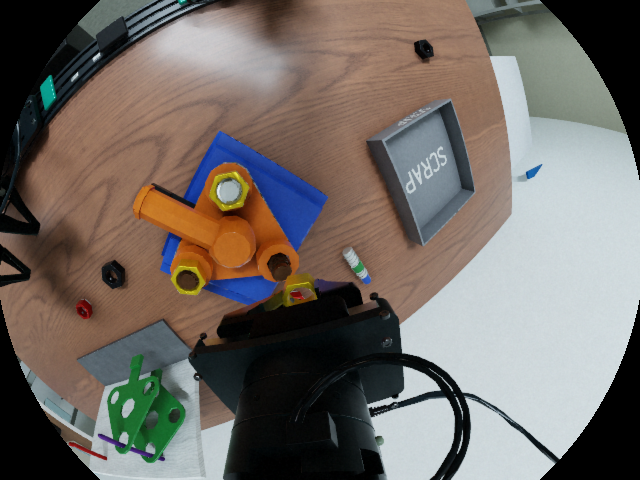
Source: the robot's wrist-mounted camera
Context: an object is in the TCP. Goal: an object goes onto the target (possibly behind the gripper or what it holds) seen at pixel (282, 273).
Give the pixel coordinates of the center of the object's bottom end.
(301, 288)
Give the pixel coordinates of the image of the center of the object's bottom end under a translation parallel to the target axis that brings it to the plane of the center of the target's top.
(293, 274)
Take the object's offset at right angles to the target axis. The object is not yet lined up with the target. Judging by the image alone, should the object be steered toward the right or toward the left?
Toward the left
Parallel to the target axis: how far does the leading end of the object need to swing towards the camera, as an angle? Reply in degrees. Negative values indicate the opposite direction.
7
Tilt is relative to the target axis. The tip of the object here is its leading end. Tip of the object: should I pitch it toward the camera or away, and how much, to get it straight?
Toward, 7°
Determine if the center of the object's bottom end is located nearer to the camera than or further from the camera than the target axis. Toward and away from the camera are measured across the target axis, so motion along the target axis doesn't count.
Further
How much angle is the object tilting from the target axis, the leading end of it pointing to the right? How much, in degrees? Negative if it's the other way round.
15
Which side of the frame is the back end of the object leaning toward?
Left
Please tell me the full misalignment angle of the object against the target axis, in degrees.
16°
